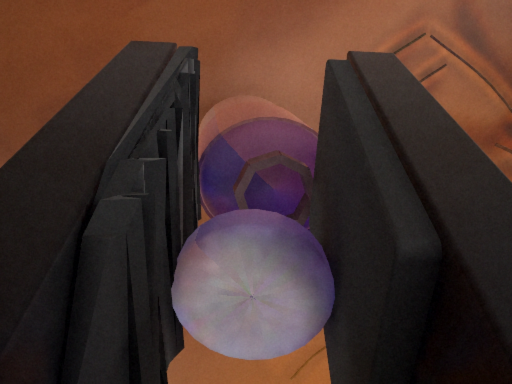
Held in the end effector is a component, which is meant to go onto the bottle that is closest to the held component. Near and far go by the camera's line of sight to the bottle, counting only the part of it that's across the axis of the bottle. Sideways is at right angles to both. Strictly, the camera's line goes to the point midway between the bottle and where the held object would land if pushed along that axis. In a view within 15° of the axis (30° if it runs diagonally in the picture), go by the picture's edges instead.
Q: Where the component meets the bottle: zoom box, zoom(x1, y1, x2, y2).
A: zoom(110, 74, 420, 384)
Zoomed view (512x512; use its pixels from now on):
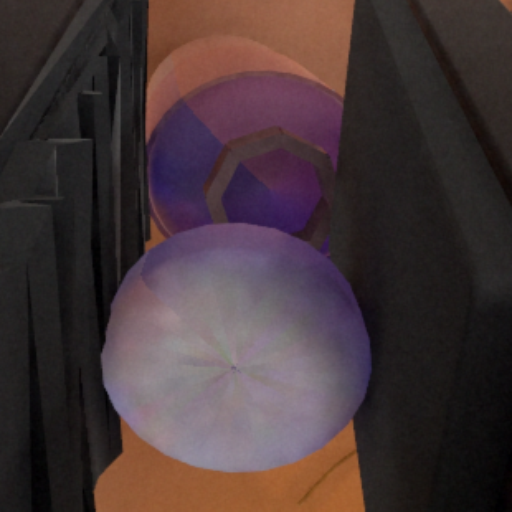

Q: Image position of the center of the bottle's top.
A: x=275, y=201

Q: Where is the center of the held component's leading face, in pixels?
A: x=236, y=325

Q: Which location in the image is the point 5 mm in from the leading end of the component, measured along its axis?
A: x=236, y=353

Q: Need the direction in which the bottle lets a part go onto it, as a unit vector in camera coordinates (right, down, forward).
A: [-0.11, -0.26, 0.96]

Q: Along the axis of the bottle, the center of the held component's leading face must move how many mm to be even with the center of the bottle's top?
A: 23 mm

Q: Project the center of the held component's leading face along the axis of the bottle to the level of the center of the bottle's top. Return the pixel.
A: x=211, y=229

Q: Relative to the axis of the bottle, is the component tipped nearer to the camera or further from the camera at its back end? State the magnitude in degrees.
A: Nearer, 4 deg

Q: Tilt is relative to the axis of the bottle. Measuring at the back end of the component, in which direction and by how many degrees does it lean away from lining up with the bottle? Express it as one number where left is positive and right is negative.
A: +5°

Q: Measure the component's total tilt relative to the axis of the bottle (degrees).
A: 7 deg
